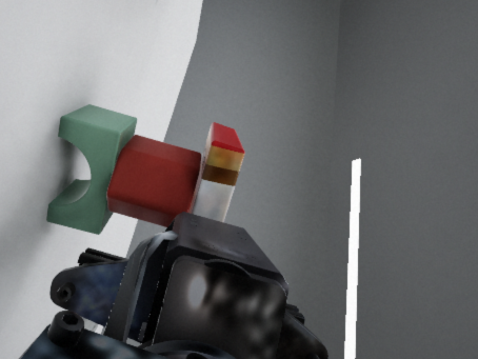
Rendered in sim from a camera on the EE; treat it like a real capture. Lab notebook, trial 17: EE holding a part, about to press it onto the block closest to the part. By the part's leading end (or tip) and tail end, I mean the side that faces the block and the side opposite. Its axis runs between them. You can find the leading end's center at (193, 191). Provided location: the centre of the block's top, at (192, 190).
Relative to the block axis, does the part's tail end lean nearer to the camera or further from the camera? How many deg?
1° nearer
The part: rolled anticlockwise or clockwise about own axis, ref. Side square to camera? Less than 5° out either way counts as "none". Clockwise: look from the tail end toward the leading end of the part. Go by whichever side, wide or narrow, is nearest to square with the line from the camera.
Anticlockwise
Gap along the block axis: 1.1 mm
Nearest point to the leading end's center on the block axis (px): (194, 191)
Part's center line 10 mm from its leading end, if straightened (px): (210, 196)
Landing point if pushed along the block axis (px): (191, 190)
